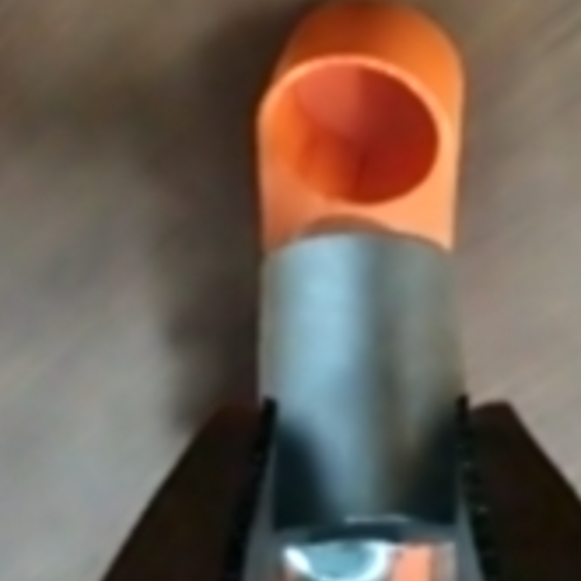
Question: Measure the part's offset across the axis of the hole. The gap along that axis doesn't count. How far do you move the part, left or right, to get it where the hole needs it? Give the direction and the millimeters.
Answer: 3.3 mm left
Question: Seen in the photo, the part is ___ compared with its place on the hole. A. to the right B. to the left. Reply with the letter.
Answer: A
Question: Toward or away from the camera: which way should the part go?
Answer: Away from the camera
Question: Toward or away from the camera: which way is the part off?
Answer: Toward the camera
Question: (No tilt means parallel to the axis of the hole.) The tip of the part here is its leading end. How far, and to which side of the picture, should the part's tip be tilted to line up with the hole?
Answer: 16° to the right
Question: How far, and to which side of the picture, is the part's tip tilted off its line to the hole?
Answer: 16° to the left
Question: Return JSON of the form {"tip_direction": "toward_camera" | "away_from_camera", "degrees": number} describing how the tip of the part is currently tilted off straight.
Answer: {"tip_direction": "toward_camera", "degrees": 29}
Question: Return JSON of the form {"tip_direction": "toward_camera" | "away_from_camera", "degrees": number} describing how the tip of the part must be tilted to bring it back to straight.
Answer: {"tip_direction": "away_from_camera", "degrees": 29}
